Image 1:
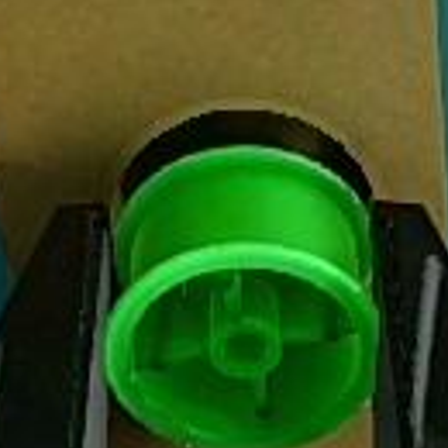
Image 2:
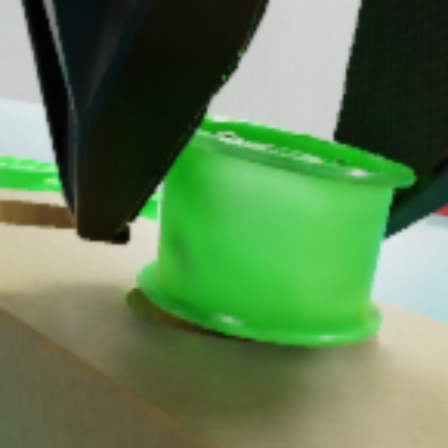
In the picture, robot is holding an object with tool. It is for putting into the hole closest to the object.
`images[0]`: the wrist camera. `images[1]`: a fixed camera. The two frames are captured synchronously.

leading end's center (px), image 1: (244, 251)
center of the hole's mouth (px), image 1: (244, 228)
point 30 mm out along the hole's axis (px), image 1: (240, 418)
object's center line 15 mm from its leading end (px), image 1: (245, 351)
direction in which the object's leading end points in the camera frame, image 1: [-0.02, -0.62, 0.78]
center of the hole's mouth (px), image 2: (254, 308)
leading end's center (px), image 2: (264, 300)
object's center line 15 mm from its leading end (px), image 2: (284, 152)
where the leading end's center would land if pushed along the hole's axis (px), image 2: (263, 312)
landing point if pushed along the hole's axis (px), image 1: (244, 244)
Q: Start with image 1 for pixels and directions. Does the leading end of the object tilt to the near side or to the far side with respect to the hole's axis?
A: near side
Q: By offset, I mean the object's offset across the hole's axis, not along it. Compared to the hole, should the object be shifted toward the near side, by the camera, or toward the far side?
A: Toward the near side, 1.9 mm.
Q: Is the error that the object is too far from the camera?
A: Yes
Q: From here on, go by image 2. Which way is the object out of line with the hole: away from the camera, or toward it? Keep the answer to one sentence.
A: It is out of line toward the camera.
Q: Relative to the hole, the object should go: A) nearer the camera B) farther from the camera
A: B
